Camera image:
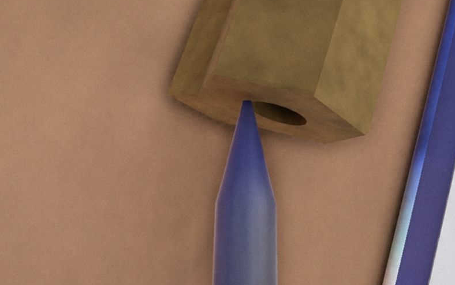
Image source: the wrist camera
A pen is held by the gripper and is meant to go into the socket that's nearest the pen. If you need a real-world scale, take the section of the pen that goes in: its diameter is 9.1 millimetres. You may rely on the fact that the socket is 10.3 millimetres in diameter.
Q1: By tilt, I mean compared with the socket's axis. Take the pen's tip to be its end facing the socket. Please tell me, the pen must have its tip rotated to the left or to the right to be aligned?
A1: To the right.

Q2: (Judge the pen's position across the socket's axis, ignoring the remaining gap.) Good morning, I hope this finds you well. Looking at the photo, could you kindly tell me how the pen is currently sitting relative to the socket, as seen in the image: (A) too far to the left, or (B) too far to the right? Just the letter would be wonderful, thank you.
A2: A

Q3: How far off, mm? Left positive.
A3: 5.3 mm

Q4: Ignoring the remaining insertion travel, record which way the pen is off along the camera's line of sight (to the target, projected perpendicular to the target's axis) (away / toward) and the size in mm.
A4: Toward, 5.0 mm

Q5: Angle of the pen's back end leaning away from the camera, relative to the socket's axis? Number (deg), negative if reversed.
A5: +1.3

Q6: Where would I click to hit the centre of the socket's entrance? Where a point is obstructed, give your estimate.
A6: (277,113)

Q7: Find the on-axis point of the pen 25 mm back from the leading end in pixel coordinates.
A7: (245,268)

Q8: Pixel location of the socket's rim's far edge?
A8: (273,120)

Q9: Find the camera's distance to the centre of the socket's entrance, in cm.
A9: 7.2 cm

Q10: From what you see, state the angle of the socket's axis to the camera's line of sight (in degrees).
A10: 74.7°

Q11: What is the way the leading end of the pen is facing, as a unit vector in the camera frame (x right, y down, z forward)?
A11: [0.01, -0.98, 0.20]

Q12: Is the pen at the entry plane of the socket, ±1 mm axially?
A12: Yes

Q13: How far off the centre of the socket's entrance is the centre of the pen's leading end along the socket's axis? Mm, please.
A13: 0.9 mm

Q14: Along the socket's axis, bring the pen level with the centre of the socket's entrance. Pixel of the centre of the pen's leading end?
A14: (248,96)

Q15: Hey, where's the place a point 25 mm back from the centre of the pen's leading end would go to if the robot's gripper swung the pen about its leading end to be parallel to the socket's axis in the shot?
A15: (193,260)
